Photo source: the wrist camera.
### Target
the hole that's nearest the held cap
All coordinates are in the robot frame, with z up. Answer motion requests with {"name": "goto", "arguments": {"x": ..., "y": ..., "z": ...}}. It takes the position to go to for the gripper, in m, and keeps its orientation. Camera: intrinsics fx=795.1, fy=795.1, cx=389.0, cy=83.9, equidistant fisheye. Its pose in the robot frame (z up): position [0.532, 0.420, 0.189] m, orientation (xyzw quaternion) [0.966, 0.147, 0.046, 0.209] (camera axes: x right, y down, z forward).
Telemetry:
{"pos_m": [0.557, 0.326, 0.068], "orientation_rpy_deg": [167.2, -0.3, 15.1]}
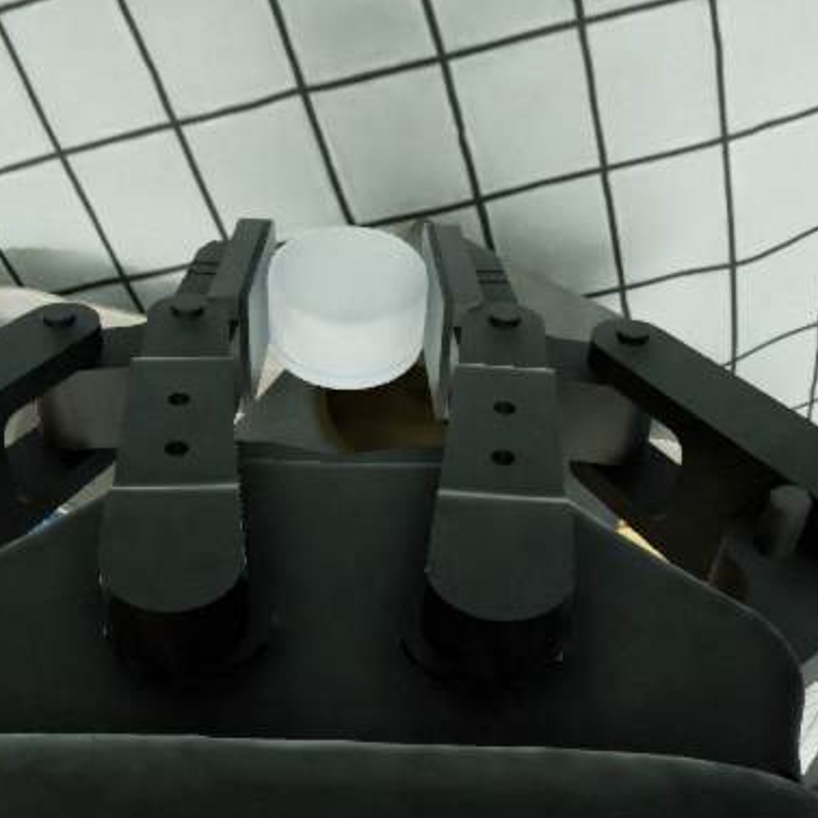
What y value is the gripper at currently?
0.326 m
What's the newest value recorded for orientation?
[167.2, -0.3, 15.1]
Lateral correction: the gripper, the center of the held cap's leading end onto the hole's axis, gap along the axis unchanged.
{"name": "goto", "arguments": {"x": 0.573, "y": 0.326, "z": 0.072}}
